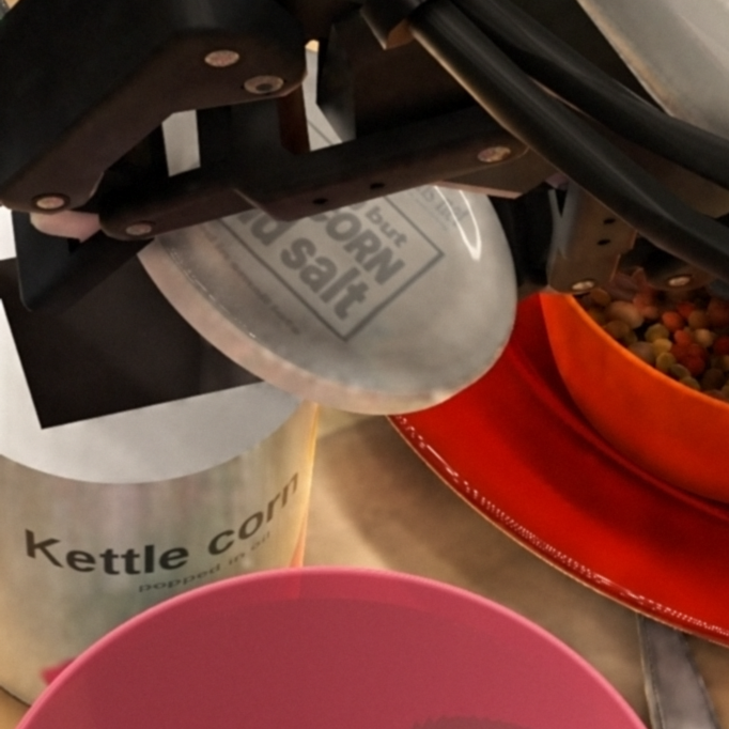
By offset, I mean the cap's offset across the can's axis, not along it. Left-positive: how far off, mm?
-33 mm
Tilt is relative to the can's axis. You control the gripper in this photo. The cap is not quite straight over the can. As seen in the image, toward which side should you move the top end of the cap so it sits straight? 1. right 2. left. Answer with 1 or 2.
2
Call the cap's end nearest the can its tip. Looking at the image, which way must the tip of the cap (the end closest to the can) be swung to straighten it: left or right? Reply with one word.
right
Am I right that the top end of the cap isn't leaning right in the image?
No
